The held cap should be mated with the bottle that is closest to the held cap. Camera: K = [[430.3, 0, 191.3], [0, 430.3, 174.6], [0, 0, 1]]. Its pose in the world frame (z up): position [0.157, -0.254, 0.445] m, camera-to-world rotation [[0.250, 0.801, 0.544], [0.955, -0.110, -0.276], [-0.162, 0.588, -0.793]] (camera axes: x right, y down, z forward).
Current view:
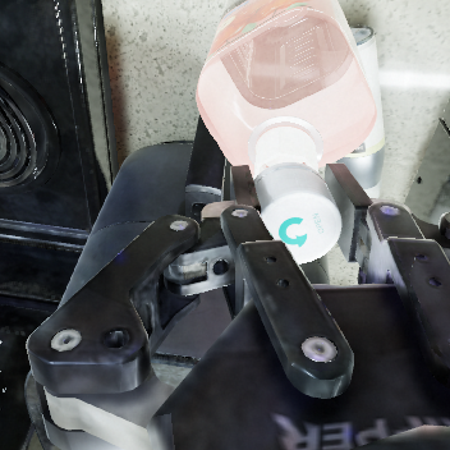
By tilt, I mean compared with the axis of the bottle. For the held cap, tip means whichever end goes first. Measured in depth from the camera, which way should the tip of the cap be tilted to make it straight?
Toward the camera
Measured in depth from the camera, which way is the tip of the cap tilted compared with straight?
Away from the camera
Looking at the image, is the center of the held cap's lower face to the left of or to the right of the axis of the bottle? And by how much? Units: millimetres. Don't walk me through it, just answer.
right, 1 mm
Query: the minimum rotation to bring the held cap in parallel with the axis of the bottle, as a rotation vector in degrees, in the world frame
[10, 8, 0]
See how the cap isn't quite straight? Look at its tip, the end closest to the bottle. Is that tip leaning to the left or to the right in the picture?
Left
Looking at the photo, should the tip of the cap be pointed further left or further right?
It should be pointed further right.
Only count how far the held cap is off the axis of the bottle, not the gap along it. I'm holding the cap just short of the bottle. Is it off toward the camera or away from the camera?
It's off away from the camera.
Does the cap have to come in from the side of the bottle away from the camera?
Yes
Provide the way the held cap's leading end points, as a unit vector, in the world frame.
[0.14, -0.18, -0.97]
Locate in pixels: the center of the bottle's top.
[285, 179]
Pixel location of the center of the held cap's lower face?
[287, 197]
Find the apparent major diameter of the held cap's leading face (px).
81 px
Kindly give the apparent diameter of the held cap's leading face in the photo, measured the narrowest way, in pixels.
68 px
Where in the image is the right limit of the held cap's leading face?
[327, 193]
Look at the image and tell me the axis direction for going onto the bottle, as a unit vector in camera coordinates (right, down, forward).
[0.16, -0.59, 0.79]
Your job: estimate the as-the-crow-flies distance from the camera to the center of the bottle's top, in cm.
17.8 cm
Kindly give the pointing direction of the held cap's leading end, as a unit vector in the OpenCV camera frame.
[0.02, -0.44, 0.90]
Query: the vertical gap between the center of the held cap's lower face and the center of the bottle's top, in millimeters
7 mm
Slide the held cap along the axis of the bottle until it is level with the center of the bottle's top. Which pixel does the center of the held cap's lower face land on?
[286, 186]
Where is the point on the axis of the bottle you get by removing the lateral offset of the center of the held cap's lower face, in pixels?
[285, 190]
